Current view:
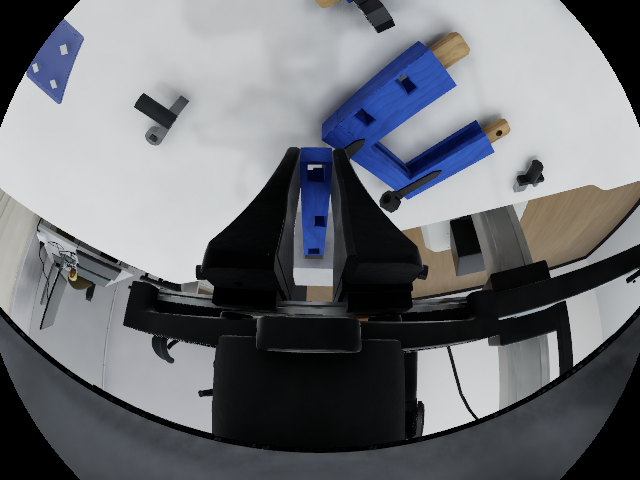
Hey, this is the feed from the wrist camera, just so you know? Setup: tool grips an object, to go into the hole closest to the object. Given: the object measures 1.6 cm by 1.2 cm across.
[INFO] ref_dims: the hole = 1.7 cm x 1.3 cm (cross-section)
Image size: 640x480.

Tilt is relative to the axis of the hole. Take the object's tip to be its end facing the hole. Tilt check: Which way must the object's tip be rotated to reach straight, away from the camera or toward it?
The tip must be rotated 5° away from the camera.

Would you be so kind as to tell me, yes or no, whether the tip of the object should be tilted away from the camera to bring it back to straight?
Yes
